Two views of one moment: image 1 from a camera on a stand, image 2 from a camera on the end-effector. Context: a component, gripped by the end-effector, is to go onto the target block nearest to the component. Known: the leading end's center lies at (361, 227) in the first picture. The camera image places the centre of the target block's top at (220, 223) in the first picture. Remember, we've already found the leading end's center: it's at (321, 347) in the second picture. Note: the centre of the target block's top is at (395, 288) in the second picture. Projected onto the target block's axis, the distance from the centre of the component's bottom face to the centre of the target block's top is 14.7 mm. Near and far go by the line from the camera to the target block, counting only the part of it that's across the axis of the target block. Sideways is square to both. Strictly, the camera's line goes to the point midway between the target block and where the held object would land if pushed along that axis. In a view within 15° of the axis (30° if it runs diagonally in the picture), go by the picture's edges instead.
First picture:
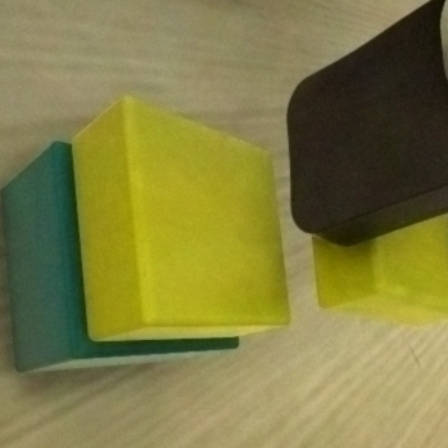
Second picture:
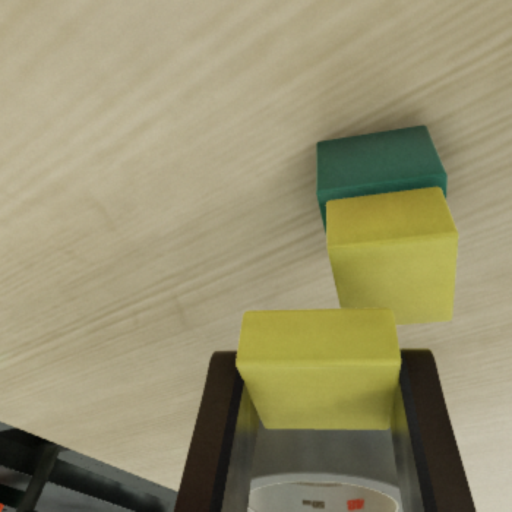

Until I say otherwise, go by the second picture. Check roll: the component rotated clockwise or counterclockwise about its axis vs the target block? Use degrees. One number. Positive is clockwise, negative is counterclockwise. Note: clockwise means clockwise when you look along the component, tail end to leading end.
+5.9
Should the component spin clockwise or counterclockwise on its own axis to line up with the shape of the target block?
Counterclockwise
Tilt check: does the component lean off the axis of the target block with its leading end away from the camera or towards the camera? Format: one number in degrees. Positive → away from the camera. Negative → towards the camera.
-3.2
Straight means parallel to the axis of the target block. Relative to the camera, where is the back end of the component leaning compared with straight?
Away from the camera
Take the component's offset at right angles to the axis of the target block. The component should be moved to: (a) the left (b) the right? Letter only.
b
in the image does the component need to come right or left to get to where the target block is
right
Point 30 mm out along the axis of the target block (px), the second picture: (420, 425)
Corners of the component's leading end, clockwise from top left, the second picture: (242, 308), (393, 304), (384, 379), (267, 380)
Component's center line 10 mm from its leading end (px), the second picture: (322, 397)
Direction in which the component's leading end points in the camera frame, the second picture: [0.03, -0.68, 0.73]
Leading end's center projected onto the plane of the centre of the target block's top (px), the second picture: (321, 291)
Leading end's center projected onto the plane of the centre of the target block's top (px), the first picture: (298, 248)
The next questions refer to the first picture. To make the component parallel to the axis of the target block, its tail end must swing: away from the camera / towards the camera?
Towards
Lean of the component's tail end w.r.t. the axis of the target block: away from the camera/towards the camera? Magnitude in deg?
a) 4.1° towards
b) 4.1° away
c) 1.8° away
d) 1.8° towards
c
